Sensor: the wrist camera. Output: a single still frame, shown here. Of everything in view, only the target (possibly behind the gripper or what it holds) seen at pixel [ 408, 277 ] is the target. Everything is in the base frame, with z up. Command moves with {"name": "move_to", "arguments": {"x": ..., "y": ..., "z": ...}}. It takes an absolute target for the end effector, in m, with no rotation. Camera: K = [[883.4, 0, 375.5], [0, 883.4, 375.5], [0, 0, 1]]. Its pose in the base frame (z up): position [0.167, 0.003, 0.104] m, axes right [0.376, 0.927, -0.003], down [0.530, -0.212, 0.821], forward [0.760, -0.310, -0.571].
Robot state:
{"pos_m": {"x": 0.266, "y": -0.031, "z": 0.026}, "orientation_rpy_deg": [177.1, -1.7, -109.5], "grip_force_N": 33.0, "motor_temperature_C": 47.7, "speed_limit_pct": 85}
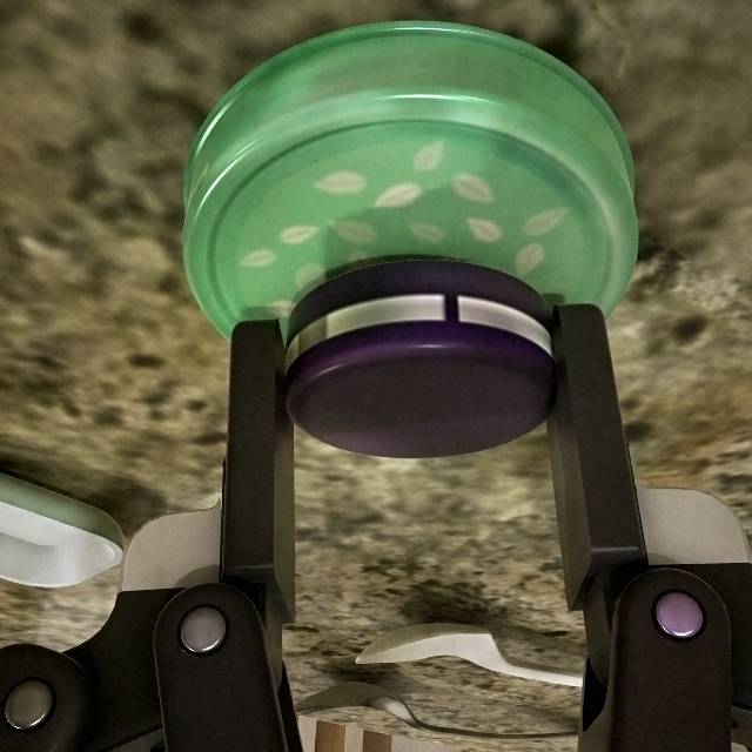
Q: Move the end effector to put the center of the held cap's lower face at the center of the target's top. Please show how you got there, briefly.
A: Now at {"x": 0.266, "y": -0.031, "z": 0.026}
Move by {"x": -0.004, "y": 0.000, "z": -0.007}
x: 0.266 - 0.004 = 0.262
y: -0.031 + 0.000 = -0.031
z: 0.026 - 0.007 = 0.019
Final answer: {"name": "move_to", "arguments": {"x": 0.262, "y": -0.031, "z": 0.019}}
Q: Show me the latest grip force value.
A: 33.0 N
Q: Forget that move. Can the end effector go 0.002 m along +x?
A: {"name": "move_to", "arguments": {"x": 0.268, "y": -0.031, "z": 0.026}}
